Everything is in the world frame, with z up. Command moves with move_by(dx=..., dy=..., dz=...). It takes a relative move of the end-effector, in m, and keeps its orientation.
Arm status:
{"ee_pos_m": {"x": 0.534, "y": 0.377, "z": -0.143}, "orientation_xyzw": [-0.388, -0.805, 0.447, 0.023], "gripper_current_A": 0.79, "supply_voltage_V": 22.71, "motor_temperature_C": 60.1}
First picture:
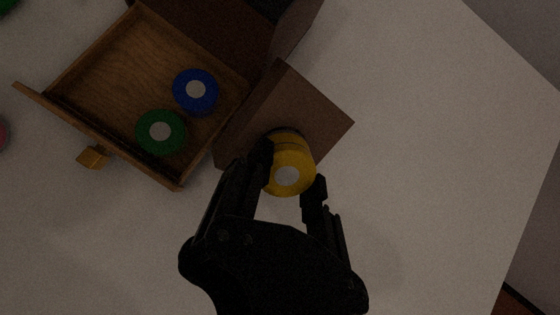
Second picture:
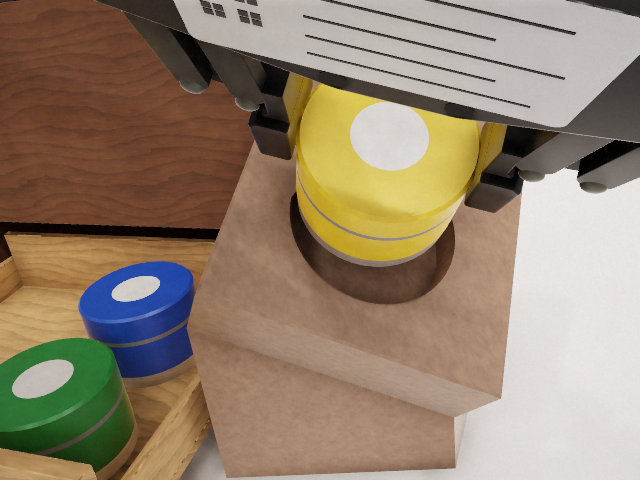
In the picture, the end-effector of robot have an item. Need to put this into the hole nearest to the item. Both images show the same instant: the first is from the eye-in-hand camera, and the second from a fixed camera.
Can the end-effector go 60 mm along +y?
move_by(dx=0.000, dy=0.060, dz=0.000)
